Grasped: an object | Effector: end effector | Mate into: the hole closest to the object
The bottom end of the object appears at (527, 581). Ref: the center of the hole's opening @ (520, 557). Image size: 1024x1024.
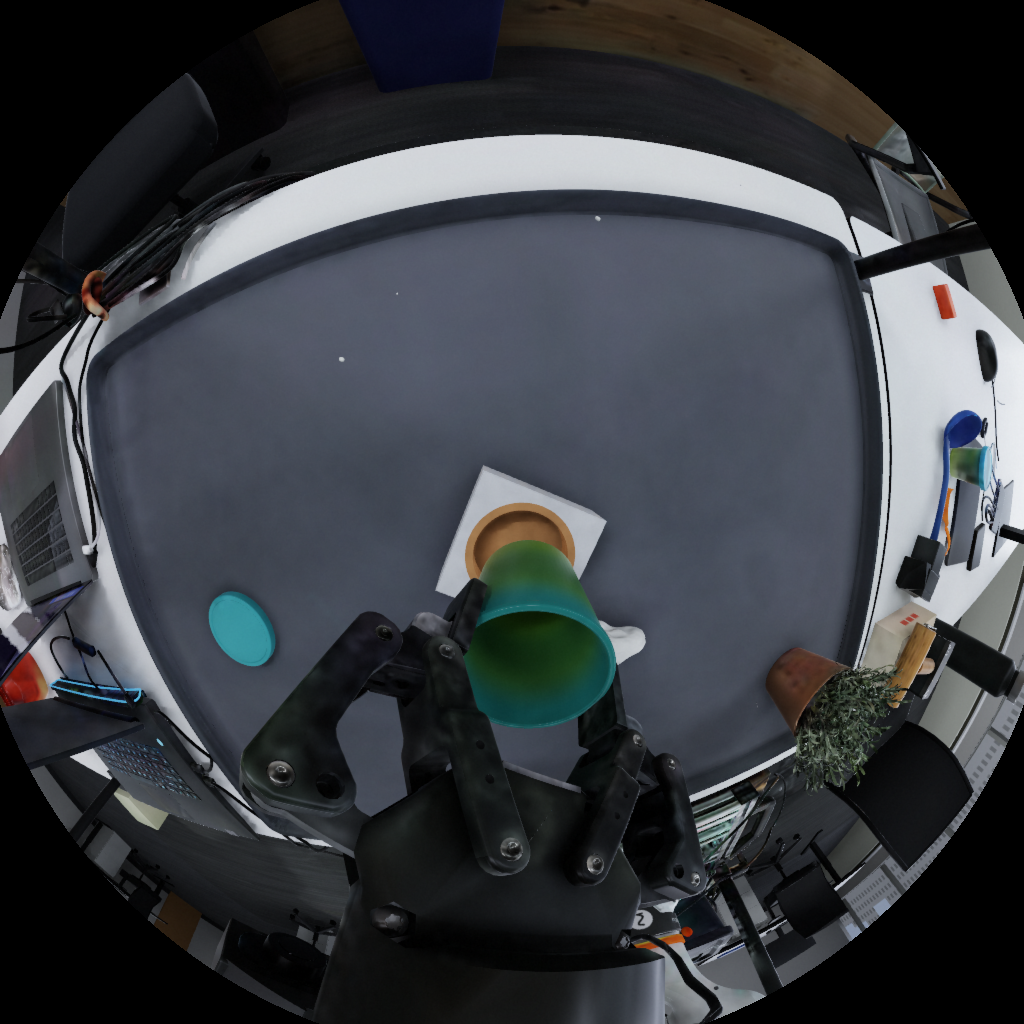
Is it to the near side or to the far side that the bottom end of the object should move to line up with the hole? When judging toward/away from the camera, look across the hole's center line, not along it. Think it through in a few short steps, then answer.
Leading end at (527, 581), hole at (520, 557)
Gap along the axis ≈ 28.0 mm
Pushed straight in, it lands at (522, 564)
Its miss has a component of 7.2 px to the far side
Scale that way ≈ 1.5 px/mm
Offset = 7.2 / 1.5 = 4.8 mm
Final answer: Near side
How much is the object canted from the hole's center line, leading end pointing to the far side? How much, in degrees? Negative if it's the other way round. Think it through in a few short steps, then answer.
Leading end at (527, 581)
50 mm back along its center line: (529, 635)
If it were straight, that would be at (540, 624)
The difference has a component of 8.2 px to the far side
At about 1.94 px/mm, that's 8.2 / 1.94 = 4.2 mm
Its tail end leans asin(4.2 / 50) = 5° that way, so its leading end points to the near side
Final answer: -5
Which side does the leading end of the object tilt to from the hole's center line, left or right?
Right
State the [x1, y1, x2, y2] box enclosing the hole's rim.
[473, 510, 567, 600]
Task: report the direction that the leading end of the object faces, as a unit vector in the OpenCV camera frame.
[0.02, -0.31, 0.95]
